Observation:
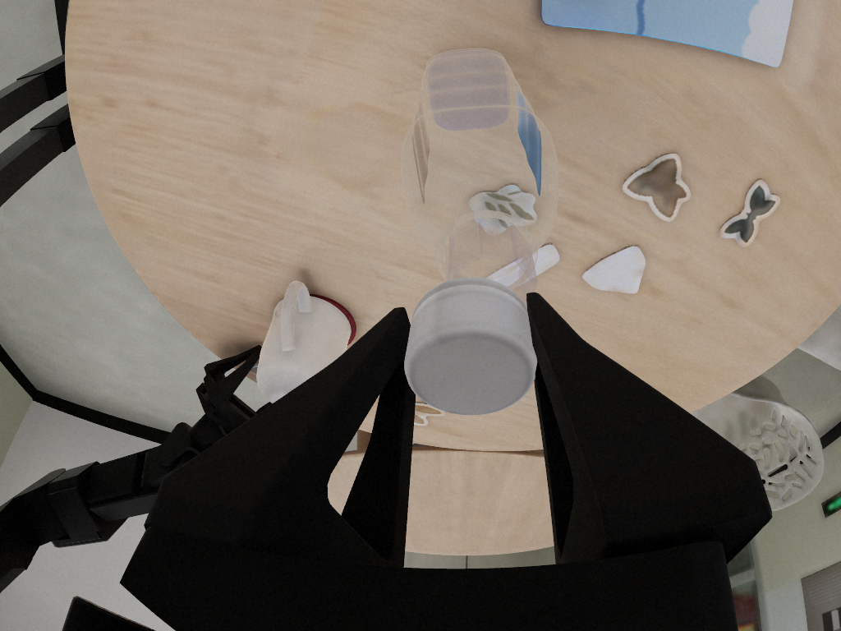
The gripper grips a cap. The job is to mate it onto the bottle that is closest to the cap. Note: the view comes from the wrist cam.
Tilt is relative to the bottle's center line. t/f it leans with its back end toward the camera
true
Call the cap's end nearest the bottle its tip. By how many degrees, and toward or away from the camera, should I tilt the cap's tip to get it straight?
7 degrees, toward the camera.
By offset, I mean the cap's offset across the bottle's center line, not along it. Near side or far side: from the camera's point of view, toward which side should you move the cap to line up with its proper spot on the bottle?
Near side
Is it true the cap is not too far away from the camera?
No
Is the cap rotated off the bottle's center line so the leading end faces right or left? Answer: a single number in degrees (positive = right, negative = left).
0
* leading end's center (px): (470, 320)
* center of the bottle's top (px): (490, 291)
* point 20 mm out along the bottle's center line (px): (494, 346)
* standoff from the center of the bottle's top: 7.6 mm
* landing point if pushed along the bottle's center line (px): (470, 301)
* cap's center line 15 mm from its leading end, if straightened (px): (471, 364)
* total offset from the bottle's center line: 6.9 mm
